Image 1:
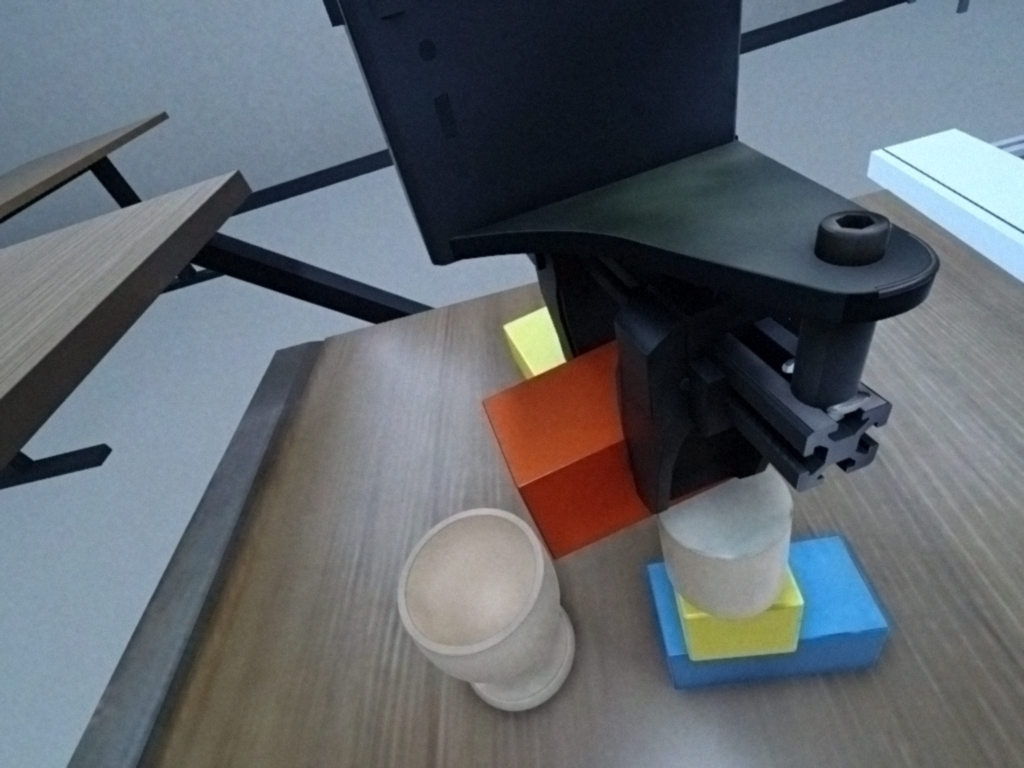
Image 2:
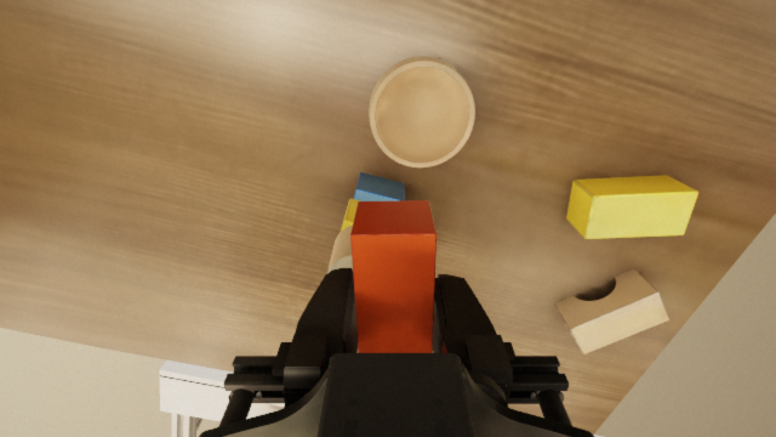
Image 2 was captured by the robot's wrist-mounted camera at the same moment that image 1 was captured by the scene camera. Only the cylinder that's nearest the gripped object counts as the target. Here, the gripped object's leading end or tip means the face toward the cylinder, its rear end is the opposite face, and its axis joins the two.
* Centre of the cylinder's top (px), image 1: [720, 498]
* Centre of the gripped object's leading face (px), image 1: [643, 463]
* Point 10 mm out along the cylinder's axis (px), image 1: [719, 472]
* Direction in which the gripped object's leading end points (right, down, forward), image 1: [0.30, 0.71, 0.64]
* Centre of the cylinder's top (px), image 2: [358, 282]
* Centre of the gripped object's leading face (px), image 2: [394, 264]
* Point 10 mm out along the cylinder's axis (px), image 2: [356, 296]
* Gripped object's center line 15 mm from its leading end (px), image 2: [394, 284]
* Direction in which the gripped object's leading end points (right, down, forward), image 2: [0.00, -0.42, 0.91]
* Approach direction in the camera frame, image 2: [0.01, -0.45, 0.89]
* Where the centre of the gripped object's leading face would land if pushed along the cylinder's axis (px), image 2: [394, 262]
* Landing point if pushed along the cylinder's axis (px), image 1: [643, 466]
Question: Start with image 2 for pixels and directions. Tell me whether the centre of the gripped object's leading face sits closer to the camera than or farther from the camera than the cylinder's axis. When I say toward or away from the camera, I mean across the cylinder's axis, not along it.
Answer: Closer
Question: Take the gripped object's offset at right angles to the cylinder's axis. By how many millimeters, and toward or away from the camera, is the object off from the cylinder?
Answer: 12.1 mm toward the camera.
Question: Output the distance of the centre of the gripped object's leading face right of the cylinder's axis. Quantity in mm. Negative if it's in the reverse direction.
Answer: 15.7
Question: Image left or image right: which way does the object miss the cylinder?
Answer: Image right
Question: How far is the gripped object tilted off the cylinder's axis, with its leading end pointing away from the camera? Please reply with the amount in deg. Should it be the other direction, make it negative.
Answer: 1
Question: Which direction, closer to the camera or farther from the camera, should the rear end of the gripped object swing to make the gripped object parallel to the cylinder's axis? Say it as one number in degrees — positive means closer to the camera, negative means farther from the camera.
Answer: -1
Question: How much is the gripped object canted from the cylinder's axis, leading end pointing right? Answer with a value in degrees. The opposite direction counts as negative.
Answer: 0
